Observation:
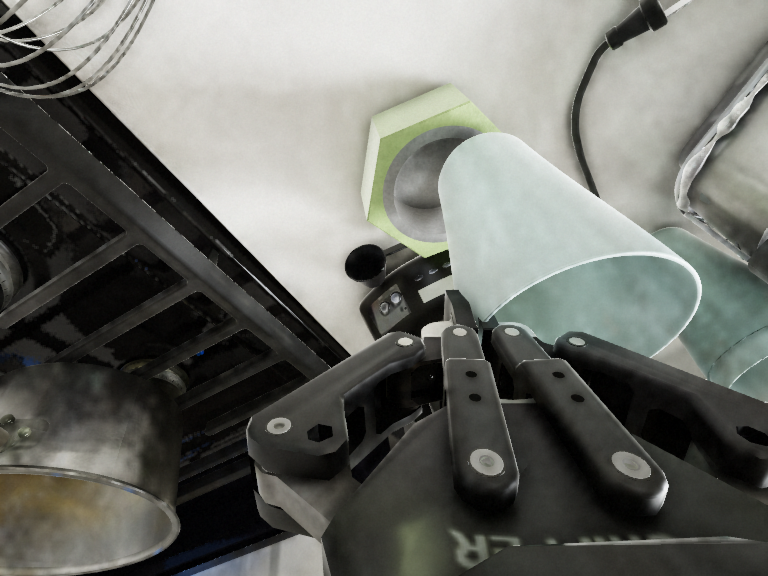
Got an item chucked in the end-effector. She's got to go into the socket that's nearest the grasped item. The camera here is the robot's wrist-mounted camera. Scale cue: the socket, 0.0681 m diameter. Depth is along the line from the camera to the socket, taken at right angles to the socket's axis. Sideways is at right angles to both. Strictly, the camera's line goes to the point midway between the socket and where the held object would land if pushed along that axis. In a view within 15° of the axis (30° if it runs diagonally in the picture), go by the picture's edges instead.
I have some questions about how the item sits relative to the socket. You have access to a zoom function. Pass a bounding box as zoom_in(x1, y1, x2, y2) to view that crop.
zoom_in(280, 0, 670, 390)
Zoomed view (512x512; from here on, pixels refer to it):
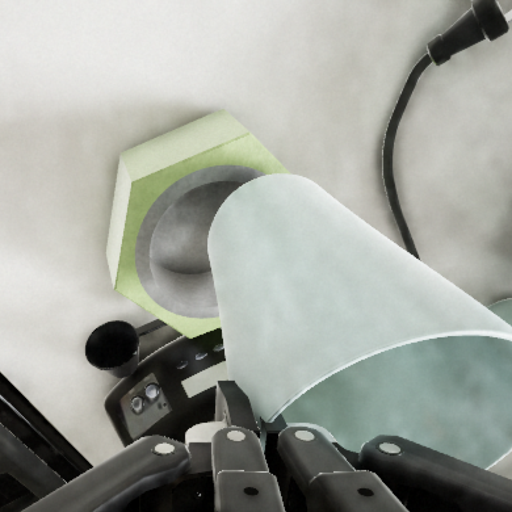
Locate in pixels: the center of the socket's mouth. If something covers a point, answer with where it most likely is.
[216, 249]
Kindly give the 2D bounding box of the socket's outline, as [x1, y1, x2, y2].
[149, 181, 281, 307]
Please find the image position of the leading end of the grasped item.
[266, 231]
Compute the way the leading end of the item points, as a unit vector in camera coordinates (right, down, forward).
[-0.11, -0.70, 0.70]
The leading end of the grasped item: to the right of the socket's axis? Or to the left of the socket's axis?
right
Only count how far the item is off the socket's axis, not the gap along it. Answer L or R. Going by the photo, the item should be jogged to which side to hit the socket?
L
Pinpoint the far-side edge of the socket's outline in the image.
[248, 293]
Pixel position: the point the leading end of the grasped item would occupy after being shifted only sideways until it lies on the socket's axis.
[222, 259]
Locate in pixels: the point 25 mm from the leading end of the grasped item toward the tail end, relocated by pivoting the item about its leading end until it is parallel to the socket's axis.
[285, 255]
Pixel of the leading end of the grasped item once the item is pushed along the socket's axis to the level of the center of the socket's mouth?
[258, 221]
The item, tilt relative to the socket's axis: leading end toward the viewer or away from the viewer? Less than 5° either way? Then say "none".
none
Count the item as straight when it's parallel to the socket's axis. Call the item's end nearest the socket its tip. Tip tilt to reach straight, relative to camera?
3° away from the camera.
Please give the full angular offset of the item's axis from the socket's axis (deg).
5
